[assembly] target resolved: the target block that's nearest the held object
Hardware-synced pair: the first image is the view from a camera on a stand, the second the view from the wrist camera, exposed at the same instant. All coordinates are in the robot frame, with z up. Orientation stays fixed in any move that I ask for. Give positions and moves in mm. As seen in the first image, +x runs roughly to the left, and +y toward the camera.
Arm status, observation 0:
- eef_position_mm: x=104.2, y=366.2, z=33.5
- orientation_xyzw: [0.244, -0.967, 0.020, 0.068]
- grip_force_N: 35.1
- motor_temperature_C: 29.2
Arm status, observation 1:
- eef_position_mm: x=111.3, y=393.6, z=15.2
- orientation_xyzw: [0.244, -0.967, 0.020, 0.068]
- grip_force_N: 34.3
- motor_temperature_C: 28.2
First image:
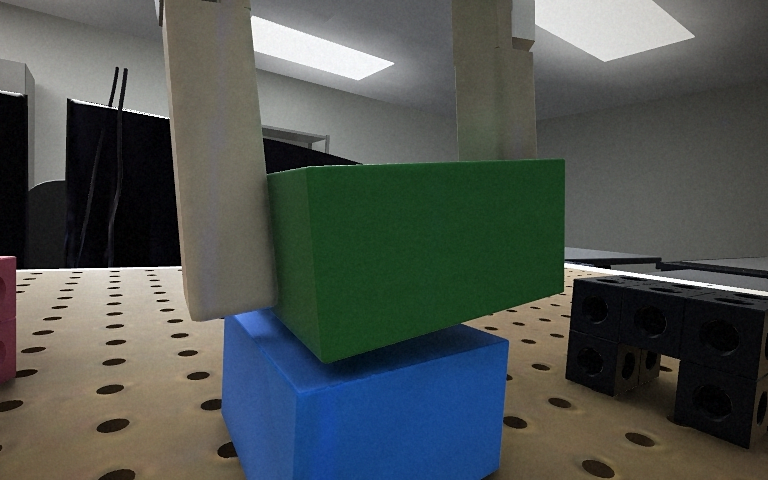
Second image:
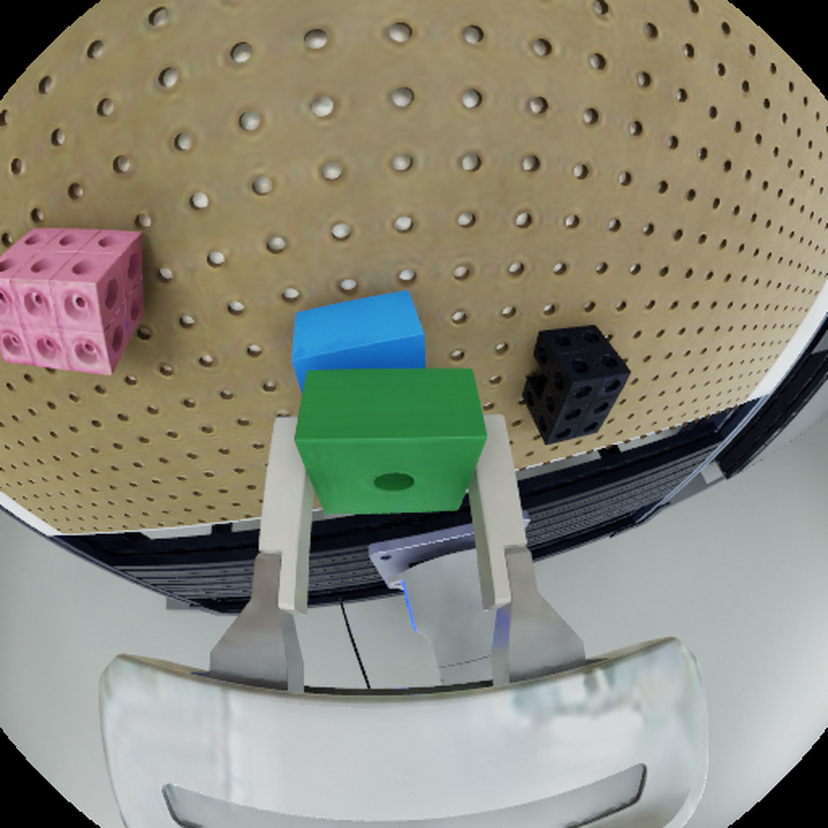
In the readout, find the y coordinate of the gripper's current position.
393.6 mm
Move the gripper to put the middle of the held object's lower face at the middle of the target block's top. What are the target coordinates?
x=121.4, y=395.4, z=6.7
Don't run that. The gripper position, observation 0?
x=104.2, y=366.2, z=33.5
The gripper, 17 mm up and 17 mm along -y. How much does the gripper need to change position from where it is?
x=0.0, y=-17.0, z=17.0
